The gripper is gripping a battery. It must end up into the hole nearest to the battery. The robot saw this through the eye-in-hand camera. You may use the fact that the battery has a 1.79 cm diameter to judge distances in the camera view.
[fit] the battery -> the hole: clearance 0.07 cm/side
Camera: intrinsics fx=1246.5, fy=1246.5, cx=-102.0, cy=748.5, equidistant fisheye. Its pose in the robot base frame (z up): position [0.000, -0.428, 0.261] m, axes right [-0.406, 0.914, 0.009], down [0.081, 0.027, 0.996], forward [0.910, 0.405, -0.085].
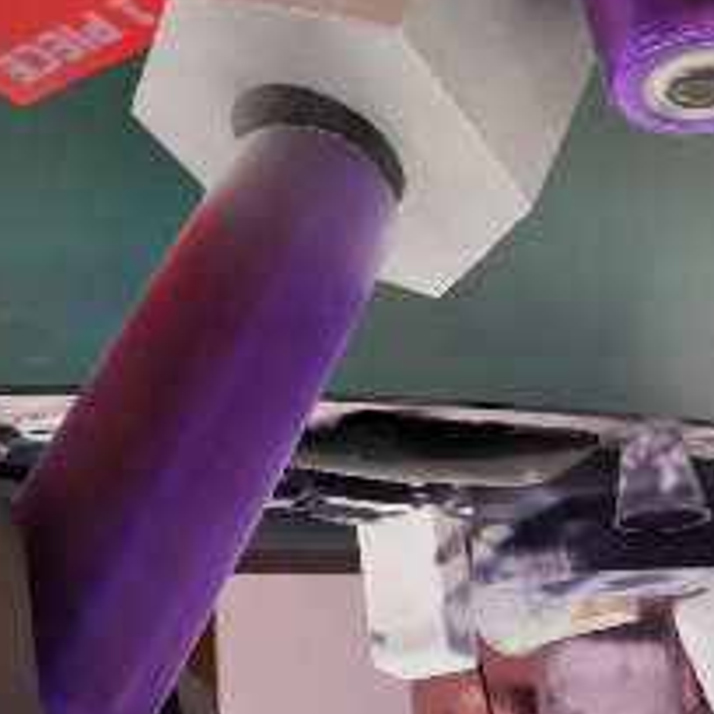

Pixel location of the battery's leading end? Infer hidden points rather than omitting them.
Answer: (314, 192)
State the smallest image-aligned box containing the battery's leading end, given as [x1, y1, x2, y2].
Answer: [230, 118, 401, 261]
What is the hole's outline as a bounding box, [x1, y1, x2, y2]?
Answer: [230, 84, 405, 217]
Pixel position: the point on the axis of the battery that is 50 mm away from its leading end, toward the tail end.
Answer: (93, 588)
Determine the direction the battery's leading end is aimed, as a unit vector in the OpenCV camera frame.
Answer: [0.50, -0.83, 0.24]
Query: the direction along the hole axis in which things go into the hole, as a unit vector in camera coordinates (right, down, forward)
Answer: [0.52, -0.85, 0.04]
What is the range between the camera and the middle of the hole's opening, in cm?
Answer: 13.2 cm
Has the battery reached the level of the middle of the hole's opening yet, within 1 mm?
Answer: no
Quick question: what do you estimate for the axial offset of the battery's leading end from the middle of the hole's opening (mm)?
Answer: 5.7 mm
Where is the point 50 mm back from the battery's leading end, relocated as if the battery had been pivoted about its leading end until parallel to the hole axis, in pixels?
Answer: (67, 618)
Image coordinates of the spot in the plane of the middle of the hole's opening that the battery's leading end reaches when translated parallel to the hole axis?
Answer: (337, 153)
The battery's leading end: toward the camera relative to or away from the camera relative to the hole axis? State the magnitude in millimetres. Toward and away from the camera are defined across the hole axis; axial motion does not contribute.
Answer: toward, 1.8 mm
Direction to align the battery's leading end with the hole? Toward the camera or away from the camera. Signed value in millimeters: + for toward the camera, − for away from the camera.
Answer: -1.8
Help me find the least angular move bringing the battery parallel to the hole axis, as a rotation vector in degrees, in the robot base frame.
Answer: [-4, 10, 6]
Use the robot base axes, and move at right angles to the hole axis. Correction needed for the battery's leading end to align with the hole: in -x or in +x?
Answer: +x
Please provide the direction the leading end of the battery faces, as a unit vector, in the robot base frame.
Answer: [-0.05, 0.54, -0.84]
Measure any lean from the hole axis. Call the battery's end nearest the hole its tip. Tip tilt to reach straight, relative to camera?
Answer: 12° toward the camera.
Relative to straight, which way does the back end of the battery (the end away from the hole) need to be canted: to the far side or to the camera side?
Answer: Far side
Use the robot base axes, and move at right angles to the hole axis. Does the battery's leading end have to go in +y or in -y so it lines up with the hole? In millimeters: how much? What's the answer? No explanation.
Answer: -y, 0.6 mm
